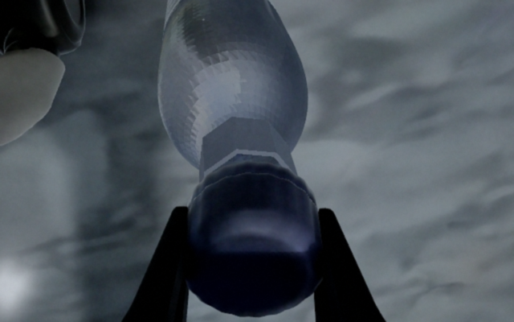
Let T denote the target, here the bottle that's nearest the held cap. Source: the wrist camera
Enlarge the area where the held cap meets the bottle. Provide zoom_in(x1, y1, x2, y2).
zoom_in(160, 70, 390, 300)
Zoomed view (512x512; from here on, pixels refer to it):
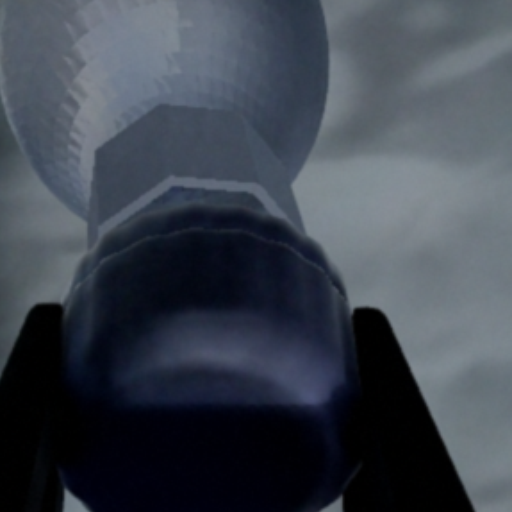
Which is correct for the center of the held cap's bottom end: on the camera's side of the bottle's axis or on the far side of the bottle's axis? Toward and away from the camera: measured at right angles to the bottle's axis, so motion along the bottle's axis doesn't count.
camera's side
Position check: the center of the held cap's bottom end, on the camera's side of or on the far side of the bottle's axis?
camera's side
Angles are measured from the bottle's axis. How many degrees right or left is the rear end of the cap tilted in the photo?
5° left.
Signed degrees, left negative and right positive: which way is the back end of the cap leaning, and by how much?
-5°
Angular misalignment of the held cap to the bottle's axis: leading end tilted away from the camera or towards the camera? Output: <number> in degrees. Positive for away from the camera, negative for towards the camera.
-5
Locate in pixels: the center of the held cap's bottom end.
(205, 309)
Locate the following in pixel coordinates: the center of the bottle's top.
(199, 271)
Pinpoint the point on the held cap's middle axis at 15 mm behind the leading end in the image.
(207, 397)
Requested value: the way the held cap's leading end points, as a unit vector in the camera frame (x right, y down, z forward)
[-0.02, -0.58, 0.81]
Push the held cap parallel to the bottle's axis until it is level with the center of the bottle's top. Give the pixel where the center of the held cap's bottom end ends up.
(195, 253)
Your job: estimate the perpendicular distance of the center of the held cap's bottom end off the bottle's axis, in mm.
2.9
